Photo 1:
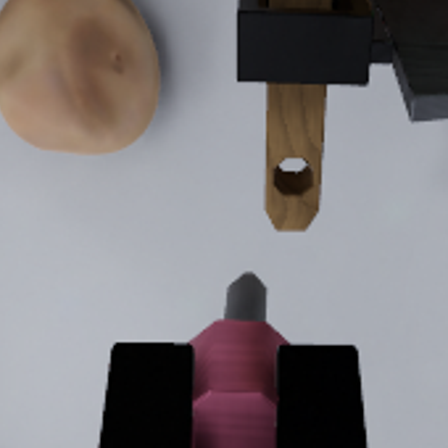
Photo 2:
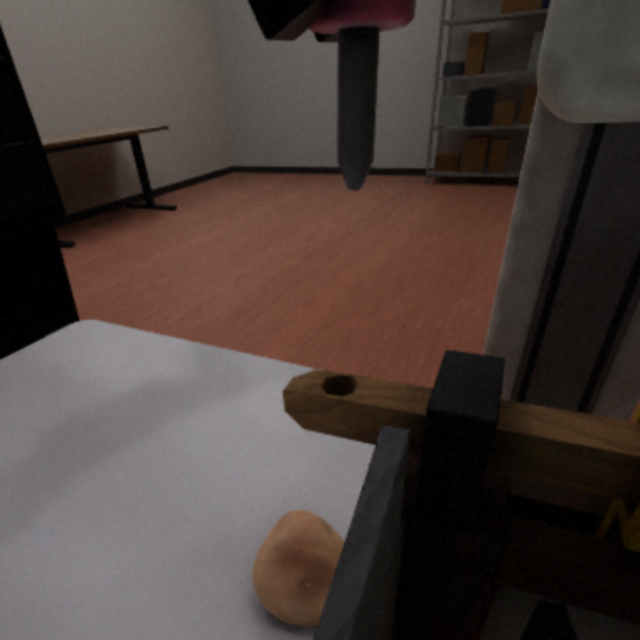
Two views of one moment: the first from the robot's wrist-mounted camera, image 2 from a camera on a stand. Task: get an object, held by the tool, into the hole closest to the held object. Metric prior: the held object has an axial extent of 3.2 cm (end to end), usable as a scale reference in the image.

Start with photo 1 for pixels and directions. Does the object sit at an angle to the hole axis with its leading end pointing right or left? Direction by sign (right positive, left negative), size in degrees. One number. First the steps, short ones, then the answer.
Leading end at [248, 278]
30 mm back along its center line: [235, 427]
If it were straight, that would be at [242, 429]
The difference has a component of 6.9 px left
At about 9.7 px/mm, that's 6.9 / 9.7 = 0.7 mm
Its rear end leans asin(0.7 / 30) = 1° that way, so its leading end points right
Answer: 1
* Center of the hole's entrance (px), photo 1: [293, 177]
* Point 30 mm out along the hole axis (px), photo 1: [297, 274]
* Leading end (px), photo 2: [354, 189]
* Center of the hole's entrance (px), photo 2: [339, 385]
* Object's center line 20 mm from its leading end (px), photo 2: [359, 18]
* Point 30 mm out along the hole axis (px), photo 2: [337, 214]
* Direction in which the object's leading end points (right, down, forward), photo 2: [0.04, 0.82, 0.57]
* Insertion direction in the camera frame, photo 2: [0.06, 0.81, 0.59]
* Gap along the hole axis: 32.2 mm
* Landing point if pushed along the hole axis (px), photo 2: [352, 368]
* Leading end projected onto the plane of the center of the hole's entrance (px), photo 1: [253, 172]
